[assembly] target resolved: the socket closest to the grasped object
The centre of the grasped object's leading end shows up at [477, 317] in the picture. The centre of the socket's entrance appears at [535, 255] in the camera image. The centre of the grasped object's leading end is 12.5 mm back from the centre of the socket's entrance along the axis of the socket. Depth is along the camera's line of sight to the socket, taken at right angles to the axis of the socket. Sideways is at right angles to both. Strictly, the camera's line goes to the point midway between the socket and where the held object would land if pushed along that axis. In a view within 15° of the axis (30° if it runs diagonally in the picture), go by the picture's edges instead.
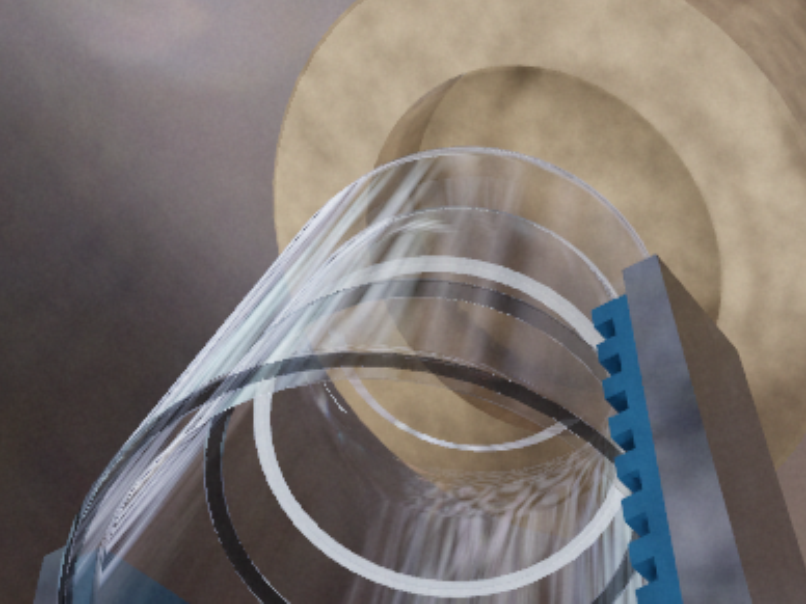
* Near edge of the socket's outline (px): [668, 142]
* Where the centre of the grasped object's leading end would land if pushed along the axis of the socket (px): [521, 279]
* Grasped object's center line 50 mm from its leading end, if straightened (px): [231, 528]

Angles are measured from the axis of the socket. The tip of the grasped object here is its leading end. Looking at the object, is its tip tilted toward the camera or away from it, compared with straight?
away

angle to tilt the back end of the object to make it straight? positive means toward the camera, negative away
-12.6°

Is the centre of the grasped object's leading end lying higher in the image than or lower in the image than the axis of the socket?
Lower

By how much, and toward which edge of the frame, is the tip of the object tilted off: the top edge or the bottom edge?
15.8° toward the top edge

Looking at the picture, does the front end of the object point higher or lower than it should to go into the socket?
higher

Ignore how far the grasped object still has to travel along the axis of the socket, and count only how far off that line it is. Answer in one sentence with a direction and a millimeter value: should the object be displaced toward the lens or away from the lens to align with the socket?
It should be displaced 4.2 mm toward the lens.

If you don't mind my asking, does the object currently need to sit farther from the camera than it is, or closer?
closer
